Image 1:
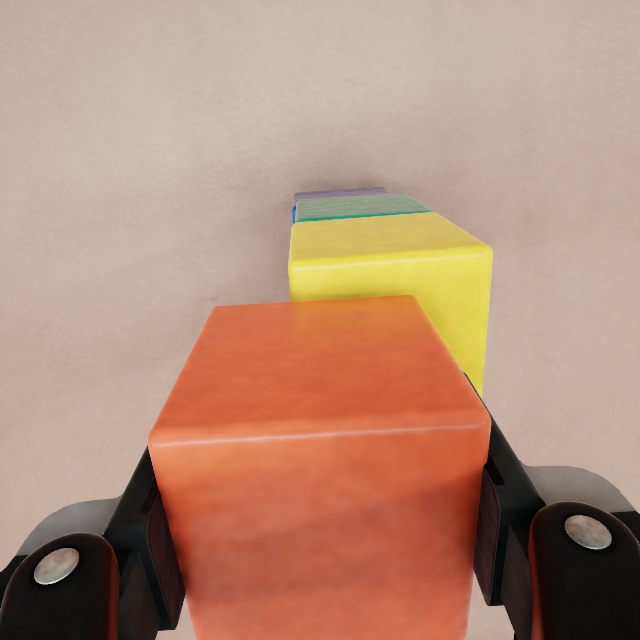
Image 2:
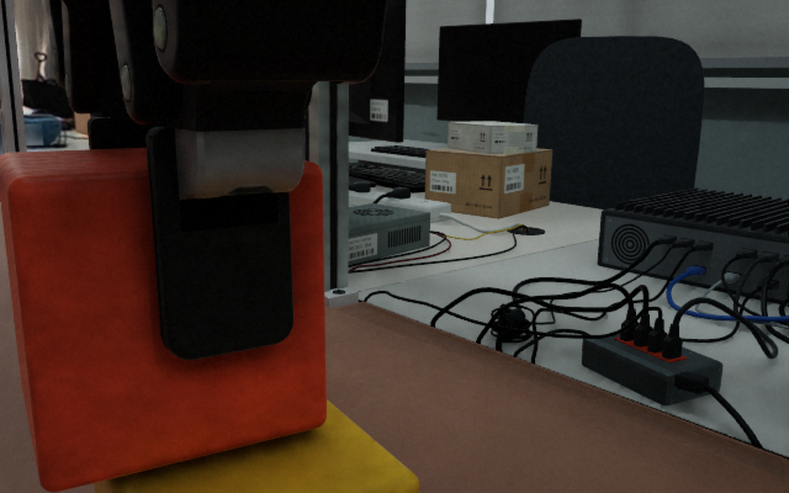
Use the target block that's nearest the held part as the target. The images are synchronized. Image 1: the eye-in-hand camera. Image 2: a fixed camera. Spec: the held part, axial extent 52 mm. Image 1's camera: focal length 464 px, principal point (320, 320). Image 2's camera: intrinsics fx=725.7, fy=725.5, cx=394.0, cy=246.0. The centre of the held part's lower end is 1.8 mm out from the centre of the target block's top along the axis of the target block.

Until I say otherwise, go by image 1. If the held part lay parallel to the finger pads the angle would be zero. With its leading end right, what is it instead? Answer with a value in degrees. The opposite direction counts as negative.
-1

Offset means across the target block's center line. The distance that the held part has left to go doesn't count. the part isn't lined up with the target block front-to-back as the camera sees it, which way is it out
back, away from the camera

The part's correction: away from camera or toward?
Toward the camera.

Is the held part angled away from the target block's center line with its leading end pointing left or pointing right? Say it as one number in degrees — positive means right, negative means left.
1

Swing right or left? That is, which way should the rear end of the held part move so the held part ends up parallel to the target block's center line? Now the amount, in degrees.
right, 1°

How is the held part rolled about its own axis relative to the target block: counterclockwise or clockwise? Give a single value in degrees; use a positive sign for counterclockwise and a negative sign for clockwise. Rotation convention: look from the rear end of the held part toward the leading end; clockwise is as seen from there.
-1
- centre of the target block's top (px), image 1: (392, 345)
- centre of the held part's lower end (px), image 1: (319, 387)
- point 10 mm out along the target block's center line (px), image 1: (400, 364)
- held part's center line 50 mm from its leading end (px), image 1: (327, 548)
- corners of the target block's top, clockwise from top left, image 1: (287, 263), (495, 247), (482, 416), (304, 430)
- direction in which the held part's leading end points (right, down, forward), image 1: [-0.03, -0.40, 0.92]
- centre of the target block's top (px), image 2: (245, 446)
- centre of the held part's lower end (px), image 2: (167, 408)
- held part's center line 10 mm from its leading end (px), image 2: (164, 362)
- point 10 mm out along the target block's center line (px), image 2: (243, 397)
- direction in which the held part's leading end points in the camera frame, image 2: [0.00, 0.98, 0.21]
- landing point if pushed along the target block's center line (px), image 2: (167, 416)
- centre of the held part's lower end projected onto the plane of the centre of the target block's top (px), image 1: (318, 383)
